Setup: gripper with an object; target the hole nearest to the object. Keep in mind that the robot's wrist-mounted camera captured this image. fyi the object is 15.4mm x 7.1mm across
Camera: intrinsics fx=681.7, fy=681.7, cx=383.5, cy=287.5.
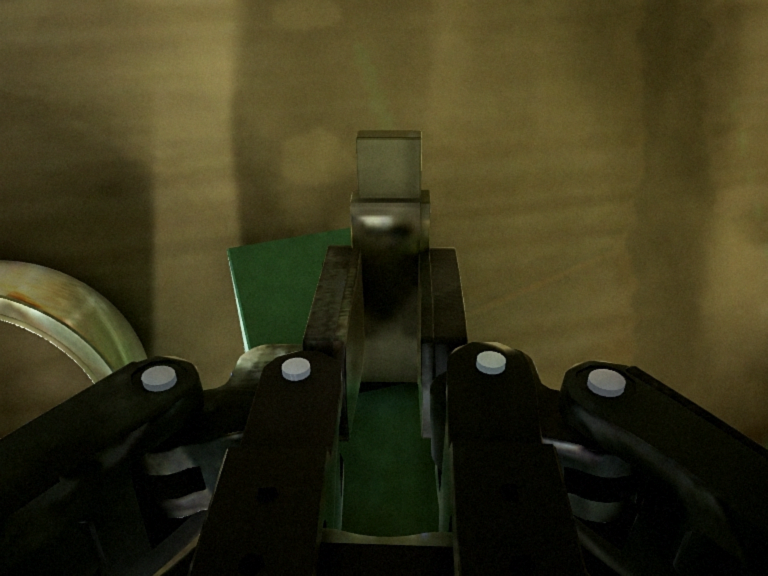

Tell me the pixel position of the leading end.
[391, 374]
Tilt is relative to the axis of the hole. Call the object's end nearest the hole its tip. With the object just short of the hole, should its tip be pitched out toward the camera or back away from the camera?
Back away from the camera
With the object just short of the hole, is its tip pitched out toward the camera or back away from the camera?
Out toward the camera
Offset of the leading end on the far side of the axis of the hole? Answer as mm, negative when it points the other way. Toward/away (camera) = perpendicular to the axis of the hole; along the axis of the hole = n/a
-1
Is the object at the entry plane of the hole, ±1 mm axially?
Yes
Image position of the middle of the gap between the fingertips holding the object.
[391, 282]
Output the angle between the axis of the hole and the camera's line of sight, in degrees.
45
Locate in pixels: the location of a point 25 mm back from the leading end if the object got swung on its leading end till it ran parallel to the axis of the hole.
[391, 287]
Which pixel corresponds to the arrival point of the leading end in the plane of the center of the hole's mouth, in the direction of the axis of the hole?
[391, 376]
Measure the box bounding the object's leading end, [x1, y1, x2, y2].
[356, 364, 426, 384]
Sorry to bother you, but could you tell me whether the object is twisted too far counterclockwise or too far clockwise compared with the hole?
Clockwise
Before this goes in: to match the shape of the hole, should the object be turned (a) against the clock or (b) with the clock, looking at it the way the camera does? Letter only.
a
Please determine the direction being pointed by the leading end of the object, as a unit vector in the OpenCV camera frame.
[0.01, 0.85, 0.52]
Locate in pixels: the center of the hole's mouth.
[384, 374]
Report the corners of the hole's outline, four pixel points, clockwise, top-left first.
[343, 369], [412, 354], [424, 379], [353, 395]
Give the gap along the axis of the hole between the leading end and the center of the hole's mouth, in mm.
0
